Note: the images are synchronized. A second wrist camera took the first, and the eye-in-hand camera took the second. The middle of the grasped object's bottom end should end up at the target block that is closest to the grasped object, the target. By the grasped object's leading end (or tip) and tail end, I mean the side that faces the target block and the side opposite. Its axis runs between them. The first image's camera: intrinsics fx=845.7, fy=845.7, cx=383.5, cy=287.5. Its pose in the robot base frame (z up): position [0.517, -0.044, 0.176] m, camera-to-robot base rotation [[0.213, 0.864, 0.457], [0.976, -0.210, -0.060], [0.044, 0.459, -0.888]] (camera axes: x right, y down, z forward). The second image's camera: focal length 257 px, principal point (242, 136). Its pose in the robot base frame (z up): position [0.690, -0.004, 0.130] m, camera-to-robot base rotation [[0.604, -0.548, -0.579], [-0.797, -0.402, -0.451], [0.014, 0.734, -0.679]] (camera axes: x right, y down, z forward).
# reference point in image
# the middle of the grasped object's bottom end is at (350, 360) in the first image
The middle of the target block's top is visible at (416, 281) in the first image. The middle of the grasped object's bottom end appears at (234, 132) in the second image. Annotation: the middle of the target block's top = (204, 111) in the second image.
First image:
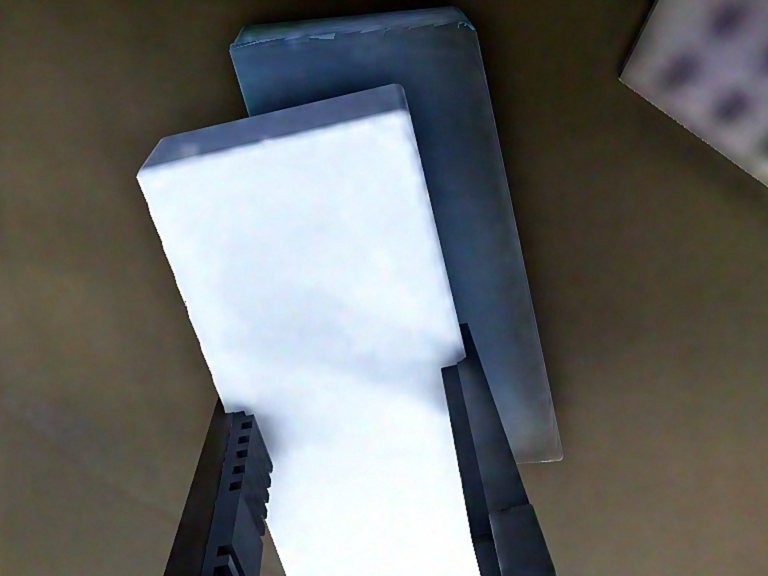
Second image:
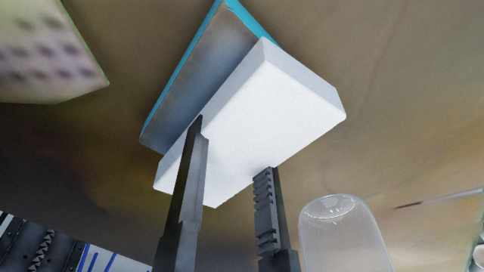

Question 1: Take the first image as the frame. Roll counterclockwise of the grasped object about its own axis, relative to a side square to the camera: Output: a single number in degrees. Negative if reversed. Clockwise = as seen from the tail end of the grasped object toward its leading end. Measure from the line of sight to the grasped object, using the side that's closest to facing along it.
15
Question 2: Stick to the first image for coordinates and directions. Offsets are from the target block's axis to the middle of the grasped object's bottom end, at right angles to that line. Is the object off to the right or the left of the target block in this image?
The left
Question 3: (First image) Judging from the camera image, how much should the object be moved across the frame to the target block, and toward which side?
15 mm toward the right
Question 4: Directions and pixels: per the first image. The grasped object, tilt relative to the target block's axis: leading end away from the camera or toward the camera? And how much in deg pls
away, 1 degree
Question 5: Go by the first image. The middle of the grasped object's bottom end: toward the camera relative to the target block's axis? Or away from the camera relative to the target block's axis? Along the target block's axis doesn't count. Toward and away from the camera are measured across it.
away
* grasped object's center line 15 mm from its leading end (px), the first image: (350, 401)
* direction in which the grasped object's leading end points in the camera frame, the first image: [-0.04, -0.44, 0.90]
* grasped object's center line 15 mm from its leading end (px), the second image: (233, 153)
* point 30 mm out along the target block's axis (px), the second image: (198, 151)
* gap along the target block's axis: 13 mm
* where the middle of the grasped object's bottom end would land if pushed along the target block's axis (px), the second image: (234, 116)
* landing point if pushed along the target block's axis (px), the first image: (349, 327)
